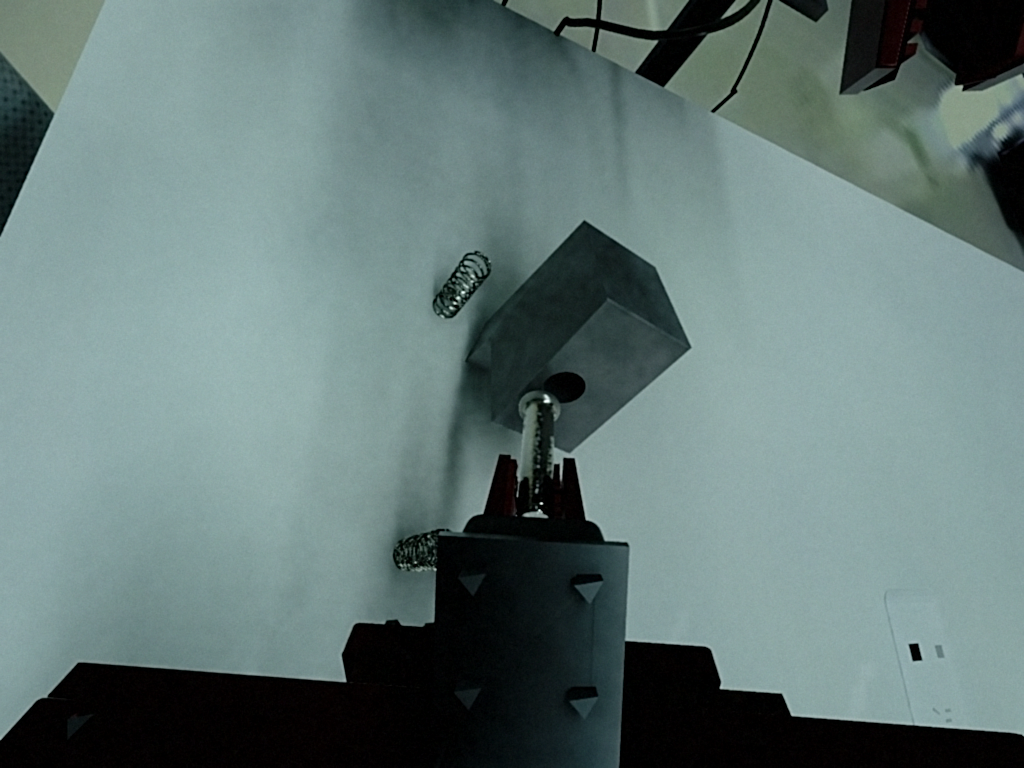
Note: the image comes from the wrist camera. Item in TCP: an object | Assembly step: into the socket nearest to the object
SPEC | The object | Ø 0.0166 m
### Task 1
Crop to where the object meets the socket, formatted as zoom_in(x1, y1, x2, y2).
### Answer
zoom_in(430, 290, 690, 550)
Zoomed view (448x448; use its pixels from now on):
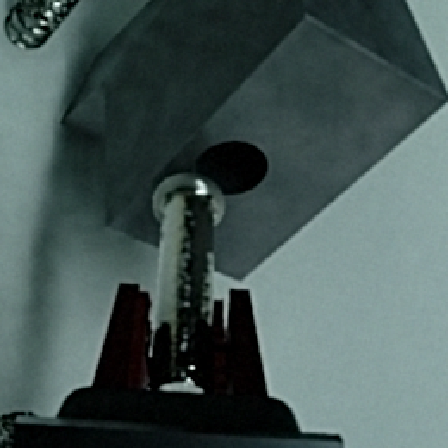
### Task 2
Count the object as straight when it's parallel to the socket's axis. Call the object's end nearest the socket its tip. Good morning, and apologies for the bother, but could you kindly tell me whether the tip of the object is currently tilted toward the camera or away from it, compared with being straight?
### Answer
Away
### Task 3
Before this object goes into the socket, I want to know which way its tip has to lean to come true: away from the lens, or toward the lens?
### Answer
Toward the lens
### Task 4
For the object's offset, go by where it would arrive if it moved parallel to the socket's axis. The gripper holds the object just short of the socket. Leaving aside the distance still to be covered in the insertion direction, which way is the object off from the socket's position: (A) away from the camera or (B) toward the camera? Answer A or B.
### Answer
A
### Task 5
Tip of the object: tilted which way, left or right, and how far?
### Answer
5° to the right
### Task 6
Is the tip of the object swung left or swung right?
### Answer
It's swung right.
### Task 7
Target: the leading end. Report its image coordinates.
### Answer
(188, 199)
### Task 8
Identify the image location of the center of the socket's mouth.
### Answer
(230, 169)
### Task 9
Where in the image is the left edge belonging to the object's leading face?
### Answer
(154, 202)
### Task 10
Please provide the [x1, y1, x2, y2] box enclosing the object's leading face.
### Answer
[153, 171, 224, 226]
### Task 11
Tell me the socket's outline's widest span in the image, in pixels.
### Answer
75
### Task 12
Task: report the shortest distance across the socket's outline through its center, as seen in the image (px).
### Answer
52
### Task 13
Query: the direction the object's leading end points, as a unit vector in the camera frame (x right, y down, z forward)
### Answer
[0.07, -0.58, 0.81]
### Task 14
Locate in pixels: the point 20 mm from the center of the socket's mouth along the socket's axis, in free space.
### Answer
(240, 231)
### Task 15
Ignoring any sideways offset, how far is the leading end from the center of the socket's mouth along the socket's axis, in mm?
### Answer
7.4 mm
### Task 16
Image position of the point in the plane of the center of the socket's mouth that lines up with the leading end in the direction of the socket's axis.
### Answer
(186, 177)
